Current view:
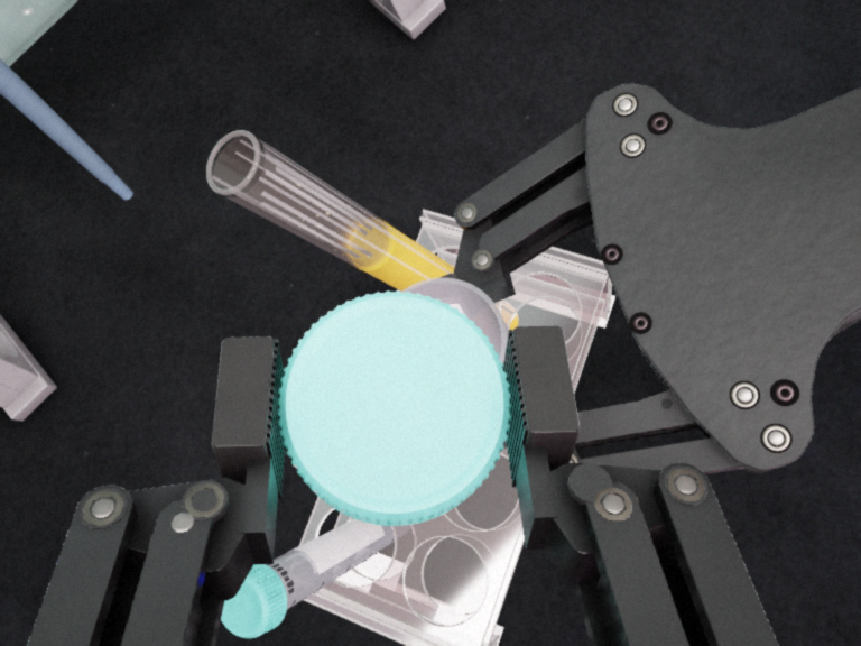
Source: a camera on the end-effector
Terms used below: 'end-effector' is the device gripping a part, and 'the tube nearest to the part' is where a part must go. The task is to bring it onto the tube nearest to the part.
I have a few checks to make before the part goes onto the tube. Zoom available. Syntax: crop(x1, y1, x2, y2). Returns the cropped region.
crop(210, 116, 740, 646)
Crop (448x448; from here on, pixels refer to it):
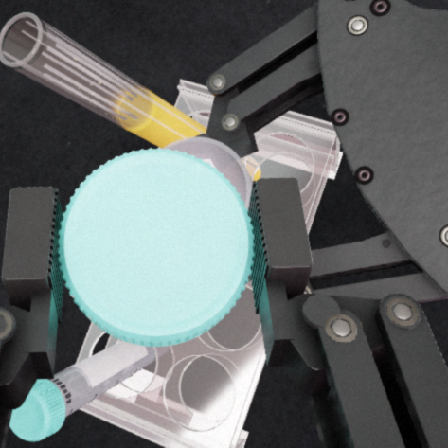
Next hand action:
Swing the part's back end 13.6° left, pivoting on its lower end. Move the part 1 mm right and 19 mm toward the top of the picture. Then guide it straight on.
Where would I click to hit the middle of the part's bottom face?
(156, 251)
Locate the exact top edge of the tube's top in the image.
(193, 136)
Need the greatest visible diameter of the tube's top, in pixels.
116 px
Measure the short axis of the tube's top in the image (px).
110 px
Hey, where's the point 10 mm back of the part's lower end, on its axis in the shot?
(156, 244)
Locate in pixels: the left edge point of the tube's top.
(137, 194)
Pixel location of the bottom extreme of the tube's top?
(194, 249)
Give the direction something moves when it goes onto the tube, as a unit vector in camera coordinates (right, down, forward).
[0.19, 0.23, 0.95]
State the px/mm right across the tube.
4.0
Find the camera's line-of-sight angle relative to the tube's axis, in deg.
15.8°
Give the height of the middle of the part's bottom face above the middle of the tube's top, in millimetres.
37 mm
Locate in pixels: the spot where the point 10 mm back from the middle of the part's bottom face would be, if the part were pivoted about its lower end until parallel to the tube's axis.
(143, 244)
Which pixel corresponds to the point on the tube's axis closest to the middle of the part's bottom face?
(160, 152)
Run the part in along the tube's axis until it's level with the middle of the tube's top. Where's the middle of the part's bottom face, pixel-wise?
(191, 271)
